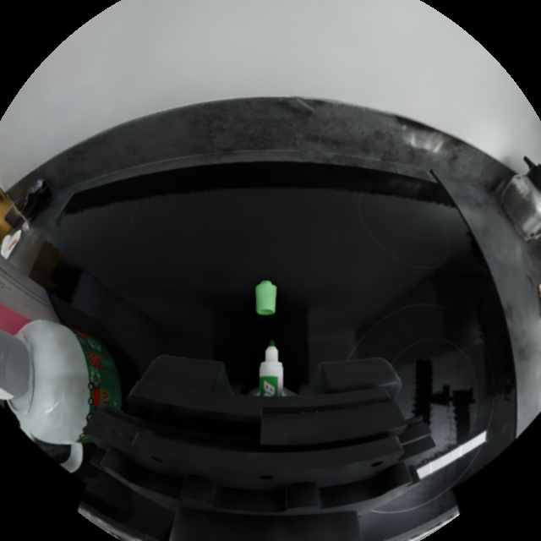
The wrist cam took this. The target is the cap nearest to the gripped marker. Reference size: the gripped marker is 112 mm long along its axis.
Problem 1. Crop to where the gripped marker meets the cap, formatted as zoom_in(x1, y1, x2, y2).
zoom_in(200, 300, 310, 410)
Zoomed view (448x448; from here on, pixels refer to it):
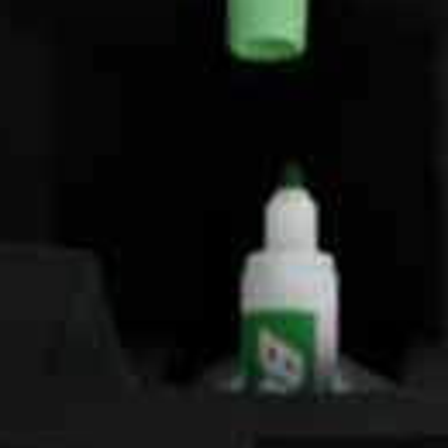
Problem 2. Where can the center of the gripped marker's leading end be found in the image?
x=291, y=162
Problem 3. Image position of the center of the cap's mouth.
x=266, y=49
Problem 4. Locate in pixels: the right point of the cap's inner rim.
x=300, y=49
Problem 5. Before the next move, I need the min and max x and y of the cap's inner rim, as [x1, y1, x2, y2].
[233, 38, 299, 59]
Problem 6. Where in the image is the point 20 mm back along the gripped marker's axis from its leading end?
x=290, y=262
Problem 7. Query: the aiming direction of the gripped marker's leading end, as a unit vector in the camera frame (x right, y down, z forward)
[0.02, -0.82, 0.57]
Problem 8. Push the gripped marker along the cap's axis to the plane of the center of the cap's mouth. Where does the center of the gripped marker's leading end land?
x=292, y=39
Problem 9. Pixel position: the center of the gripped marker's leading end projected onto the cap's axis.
x=264, y=167
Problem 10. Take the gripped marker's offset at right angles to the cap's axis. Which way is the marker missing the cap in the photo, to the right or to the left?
It's missing it to the right.
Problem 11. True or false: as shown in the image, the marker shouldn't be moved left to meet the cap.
False
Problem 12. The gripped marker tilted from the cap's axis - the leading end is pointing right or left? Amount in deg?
Right, 1°
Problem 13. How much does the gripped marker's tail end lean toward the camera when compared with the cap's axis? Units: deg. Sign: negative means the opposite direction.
5
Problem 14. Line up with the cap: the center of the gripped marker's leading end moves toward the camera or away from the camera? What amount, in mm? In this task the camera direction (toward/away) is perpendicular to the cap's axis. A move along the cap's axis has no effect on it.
Hard to tell from this view: somewhere between 1 mm away and 11 mm away. I'd look again from closer, or from another side.
